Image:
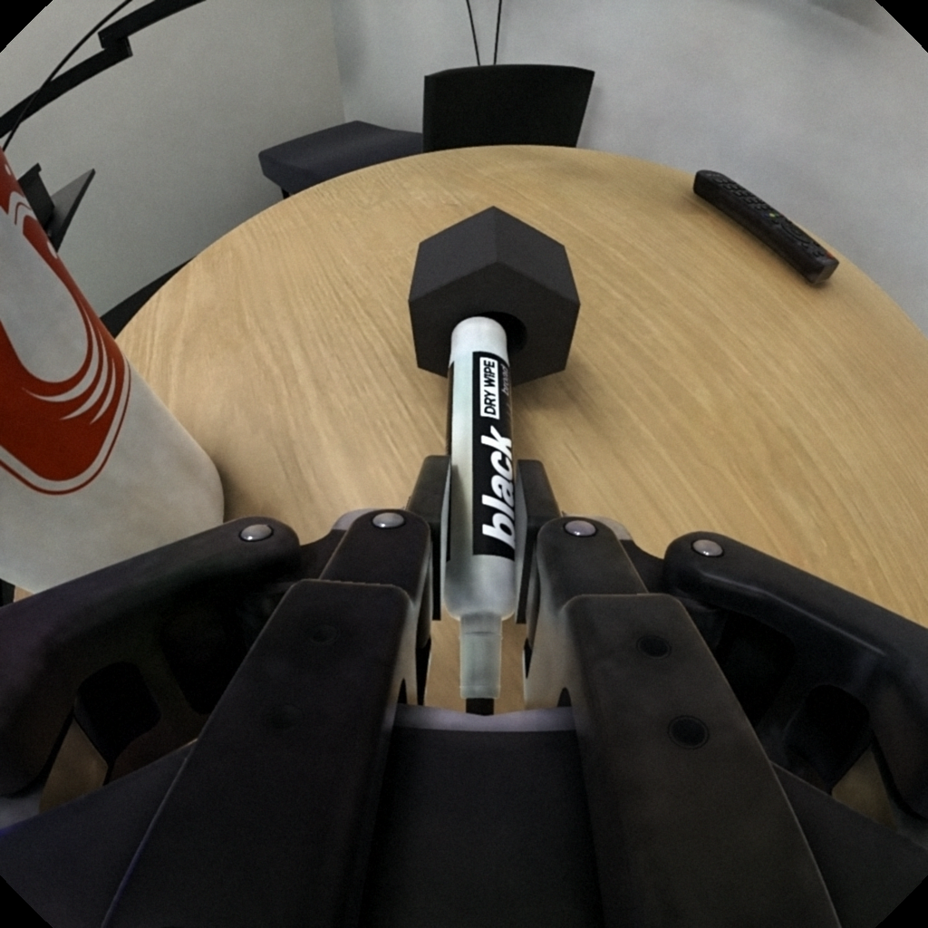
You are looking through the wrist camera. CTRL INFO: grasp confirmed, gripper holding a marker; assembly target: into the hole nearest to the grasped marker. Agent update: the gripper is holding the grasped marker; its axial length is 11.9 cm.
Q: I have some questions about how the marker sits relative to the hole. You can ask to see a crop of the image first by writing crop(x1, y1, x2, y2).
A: crop(300, 260, 610, 570)
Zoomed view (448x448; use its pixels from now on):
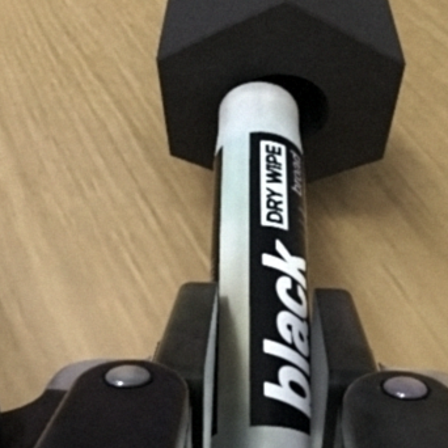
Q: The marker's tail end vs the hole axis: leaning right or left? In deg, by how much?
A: Right, 0.5°
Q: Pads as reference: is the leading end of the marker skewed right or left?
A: Left
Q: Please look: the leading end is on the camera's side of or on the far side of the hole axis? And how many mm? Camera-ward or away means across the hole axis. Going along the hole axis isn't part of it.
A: Camera's side, 2 mm
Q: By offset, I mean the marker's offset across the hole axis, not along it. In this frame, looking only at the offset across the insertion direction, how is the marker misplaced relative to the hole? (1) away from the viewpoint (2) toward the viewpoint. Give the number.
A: 2
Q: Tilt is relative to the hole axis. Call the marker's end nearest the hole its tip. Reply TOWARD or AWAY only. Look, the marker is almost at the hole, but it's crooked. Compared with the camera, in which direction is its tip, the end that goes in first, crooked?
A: AWAY
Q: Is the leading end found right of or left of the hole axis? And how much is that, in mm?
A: Left, 5 mm
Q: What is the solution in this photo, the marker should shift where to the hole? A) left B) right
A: B
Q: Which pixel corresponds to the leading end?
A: (258, 112)
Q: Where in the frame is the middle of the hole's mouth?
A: (279, 112)
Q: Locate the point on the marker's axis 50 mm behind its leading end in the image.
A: (259, 284)
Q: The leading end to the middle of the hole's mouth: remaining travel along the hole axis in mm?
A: 2 mm
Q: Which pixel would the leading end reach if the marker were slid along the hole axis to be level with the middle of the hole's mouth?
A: (258, 106)
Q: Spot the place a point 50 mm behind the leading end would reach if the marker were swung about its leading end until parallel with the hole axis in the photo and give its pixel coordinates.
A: (257, 295)
